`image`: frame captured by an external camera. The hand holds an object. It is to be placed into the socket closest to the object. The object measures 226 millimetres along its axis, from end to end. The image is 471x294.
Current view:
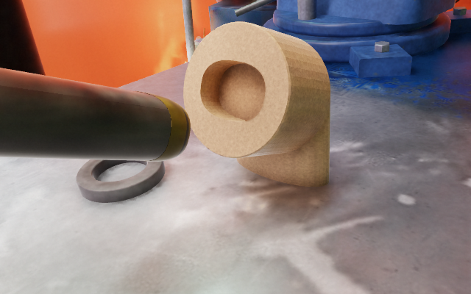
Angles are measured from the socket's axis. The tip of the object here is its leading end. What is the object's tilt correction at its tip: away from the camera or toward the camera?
The tip needs 1.5° toward the camera.
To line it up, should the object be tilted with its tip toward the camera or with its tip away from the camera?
Tilt it 1.5° with its tip toward the camera.
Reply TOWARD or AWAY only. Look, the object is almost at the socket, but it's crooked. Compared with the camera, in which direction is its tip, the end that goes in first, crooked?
AWAY
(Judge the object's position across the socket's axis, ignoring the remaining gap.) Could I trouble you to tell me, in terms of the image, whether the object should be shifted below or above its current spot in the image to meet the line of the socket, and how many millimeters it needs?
Above, 14.4 mm
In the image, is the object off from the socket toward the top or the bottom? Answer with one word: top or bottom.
bottom
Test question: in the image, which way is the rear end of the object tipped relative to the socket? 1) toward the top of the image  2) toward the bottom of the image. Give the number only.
1
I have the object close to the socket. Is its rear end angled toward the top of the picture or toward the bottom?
Top
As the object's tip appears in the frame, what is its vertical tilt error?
Tip tilted down
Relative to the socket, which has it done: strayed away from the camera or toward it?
away
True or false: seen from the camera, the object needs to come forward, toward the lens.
True
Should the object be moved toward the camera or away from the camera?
toward the camera
